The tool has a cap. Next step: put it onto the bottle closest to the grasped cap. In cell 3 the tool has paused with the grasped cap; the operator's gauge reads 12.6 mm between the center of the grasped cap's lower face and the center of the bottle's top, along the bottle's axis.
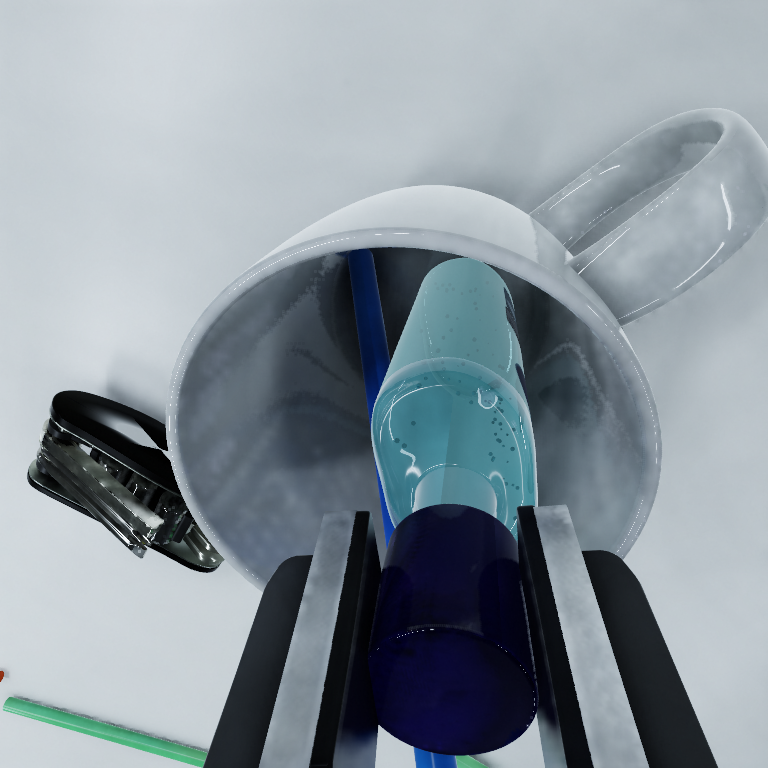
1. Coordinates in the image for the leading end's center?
(452, 557)

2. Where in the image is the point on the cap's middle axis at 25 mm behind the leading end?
(446, 688)

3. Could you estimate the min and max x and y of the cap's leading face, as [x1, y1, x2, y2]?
[387, 502, 520, 608]

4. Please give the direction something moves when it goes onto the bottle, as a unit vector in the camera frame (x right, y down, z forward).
[0.17, -0.45, 0.88]

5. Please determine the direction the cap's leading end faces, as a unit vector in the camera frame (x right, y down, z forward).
[0.15, -0.39, 0.91]

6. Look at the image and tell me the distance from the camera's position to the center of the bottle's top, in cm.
10.8 cm

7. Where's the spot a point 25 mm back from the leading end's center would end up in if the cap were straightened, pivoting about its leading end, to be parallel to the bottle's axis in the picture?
(441, 697)

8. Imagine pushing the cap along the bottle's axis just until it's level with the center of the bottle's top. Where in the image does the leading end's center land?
(457, 509)

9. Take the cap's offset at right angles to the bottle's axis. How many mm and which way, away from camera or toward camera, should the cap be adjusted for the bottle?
1.9 mm toward the camera.

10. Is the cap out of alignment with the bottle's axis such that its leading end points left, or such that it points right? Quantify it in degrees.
left, 1.3 degrees

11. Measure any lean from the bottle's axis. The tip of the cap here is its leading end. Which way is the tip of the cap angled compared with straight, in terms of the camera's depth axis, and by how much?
Away from the camera, 4.2°

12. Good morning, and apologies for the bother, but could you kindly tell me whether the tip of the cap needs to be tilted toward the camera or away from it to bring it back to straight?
Toward
